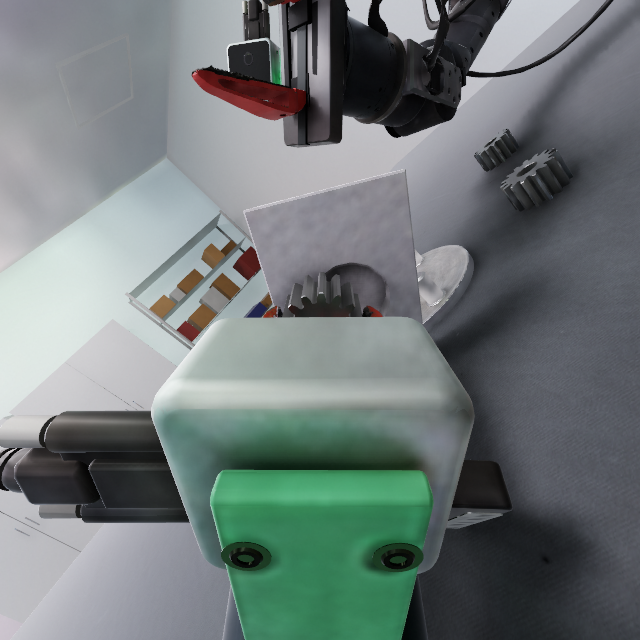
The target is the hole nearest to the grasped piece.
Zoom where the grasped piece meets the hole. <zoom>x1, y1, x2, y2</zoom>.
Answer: <zoom>220, 160, 470, 410</zoom>
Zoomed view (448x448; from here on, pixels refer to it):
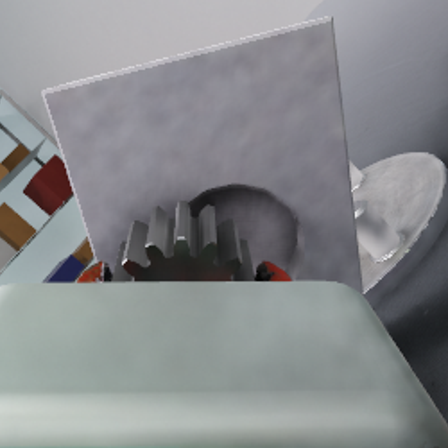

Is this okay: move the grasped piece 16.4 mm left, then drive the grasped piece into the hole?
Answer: Not yet. That move goes the wrong way. Swing the grasped piece's rear end 8° towards the camera, pivoting on its leading end. Shift the grasped piece 16.4 mm right. Then slide it straight in.
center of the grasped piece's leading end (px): (184, 261)
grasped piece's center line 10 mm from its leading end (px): (183, 277)
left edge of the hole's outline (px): (165, 254)
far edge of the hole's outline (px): (234, 314)
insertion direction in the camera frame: [0.04, -0.41, 0.91]
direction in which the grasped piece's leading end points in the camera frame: [0.02, -0.53, 0.85]
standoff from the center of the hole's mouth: 4.3 mm
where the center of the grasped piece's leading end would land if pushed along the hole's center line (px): (184, 256)
